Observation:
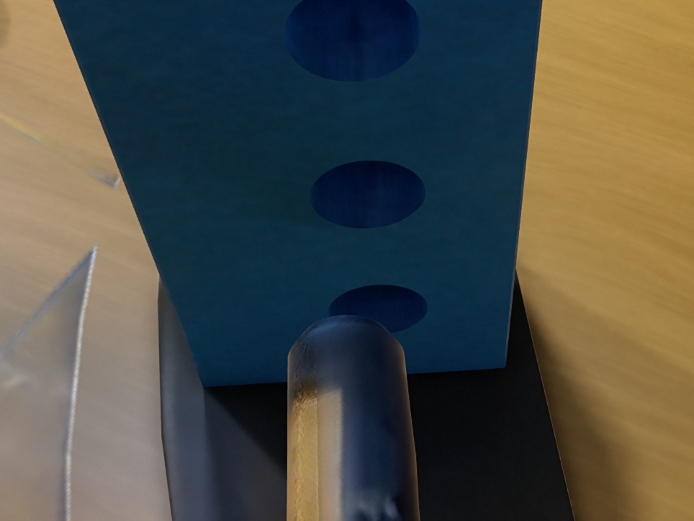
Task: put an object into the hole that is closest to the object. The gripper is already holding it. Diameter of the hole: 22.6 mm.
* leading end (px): (345, 342)
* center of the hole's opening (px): (367, 195)
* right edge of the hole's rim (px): (425, 193)
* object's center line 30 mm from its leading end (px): (351, 491)
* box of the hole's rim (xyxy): [309, 160, 425, 228]
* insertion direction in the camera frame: [-0.04, -0.80, 0.60]
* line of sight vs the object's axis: 52 degrees
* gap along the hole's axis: 30 mm
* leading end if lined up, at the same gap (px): (375, 332)
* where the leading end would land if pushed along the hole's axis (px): (340, 206)
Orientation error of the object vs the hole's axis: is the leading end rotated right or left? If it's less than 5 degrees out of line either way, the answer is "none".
none
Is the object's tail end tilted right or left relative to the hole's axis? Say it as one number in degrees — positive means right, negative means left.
0
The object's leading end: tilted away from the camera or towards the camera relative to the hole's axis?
away
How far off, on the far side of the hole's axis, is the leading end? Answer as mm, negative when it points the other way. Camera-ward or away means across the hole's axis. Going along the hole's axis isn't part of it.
3
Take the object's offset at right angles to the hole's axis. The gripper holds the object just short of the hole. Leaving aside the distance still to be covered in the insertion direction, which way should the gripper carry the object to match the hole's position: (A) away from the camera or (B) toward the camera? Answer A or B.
B
